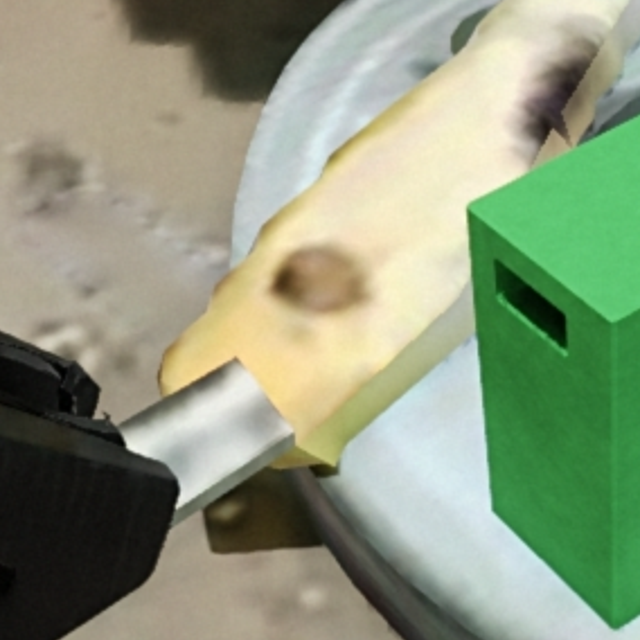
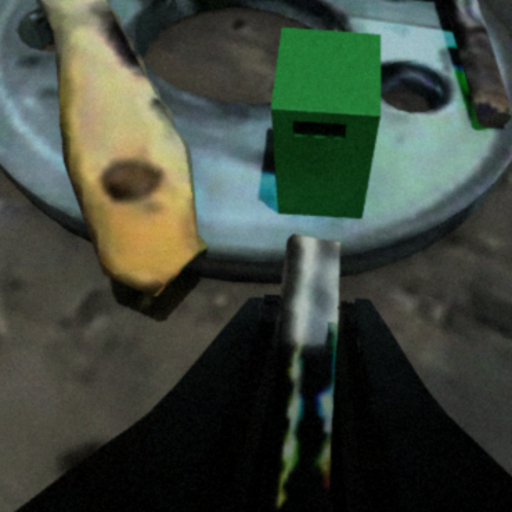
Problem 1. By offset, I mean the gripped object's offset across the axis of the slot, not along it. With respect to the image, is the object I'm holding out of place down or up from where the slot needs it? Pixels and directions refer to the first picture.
up
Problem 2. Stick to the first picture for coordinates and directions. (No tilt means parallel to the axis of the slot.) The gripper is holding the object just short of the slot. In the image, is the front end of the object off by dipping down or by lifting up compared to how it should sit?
up
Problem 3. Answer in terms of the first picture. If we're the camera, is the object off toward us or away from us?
toward us
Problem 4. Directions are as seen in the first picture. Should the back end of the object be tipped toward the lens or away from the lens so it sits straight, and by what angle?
Toward the lens, 4°
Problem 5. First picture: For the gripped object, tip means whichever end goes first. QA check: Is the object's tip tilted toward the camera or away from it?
The tip is tilted 4° toward the camera.
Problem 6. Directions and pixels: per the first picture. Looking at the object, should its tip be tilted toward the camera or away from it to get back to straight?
away
